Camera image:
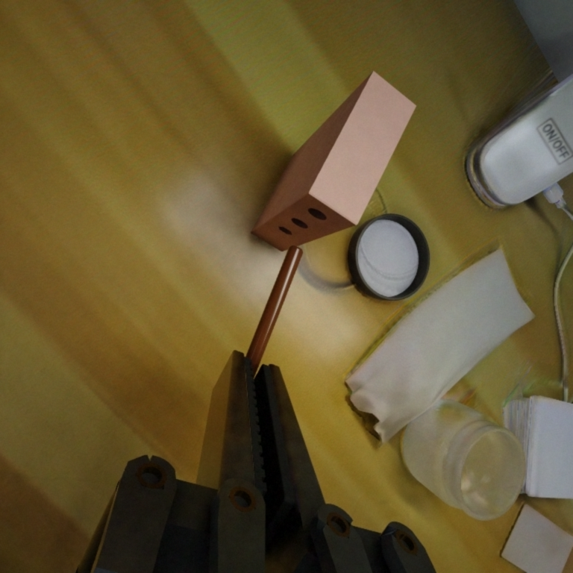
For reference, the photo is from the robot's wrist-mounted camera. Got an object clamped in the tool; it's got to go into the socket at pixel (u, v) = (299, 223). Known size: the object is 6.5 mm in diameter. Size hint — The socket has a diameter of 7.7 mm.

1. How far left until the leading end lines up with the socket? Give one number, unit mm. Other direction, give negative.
3.8
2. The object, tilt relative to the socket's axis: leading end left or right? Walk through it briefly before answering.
Leading end at [296, 248]
50 mm back along its center line: [252, 359]
If it were straight, that would be at [241, 354]
The difference has a component of 12.7 px right
At about 2.47 px/mm, that's 12.7 / 2.47 = 5.1 mm
Its rear end leans asin(5.1 / 50) = 6° that way, so its leading end points left
So: left
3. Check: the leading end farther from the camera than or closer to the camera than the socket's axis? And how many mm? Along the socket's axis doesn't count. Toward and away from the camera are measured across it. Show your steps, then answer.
Leading end at [296, 248], socket at [299, 223]
Gap along the axis ≈ 8.4 mm
Pushed straight in, it lands at [305, 231]
Its miss has a component of 4.2 px farther from the camera
Scale that way ≈ 0.77 px/mm
Offset = 4.2 / 0.77 = 5.5 mm
So: 5.5 mm farther
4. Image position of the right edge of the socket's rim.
[307, 227]
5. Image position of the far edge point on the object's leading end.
[295, 249]
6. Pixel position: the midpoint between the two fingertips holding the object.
[246, 384]
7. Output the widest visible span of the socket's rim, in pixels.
19
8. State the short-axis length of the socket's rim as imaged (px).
6
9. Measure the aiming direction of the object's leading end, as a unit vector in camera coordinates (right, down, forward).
[0.36, -0.92, 0.16]
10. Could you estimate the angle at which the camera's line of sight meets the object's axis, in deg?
75
